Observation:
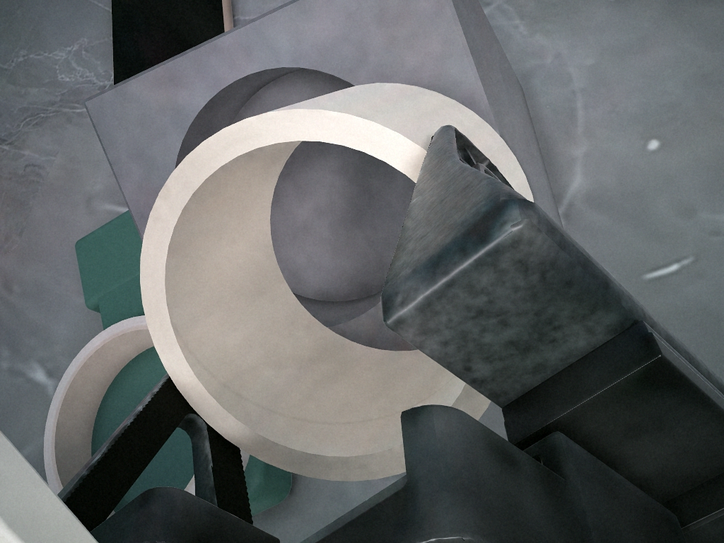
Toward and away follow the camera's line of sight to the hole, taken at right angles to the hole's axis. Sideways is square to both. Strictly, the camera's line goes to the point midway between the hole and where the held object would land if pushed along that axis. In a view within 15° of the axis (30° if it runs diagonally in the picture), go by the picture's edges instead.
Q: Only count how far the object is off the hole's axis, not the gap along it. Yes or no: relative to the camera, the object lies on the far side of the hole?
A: No
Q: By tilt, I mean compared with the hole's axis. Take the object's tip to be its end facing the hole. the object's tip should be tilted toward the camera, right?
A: no
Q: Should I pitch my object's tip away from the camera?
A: Yes.
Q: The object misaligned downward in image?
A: Yes
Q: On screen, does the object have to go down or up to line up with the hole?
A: Up
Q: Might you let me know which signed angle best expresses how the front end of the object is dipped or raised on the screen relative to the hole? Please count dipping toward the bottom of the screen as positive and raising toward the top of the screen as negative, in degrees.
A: -2.8°
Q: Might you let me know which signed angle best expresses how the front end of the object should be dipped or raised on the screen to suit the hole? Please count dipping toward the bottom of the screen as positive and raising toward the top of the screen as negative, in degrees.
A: +2.8°
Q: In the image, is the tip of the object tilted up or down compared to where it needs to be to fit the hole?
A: up
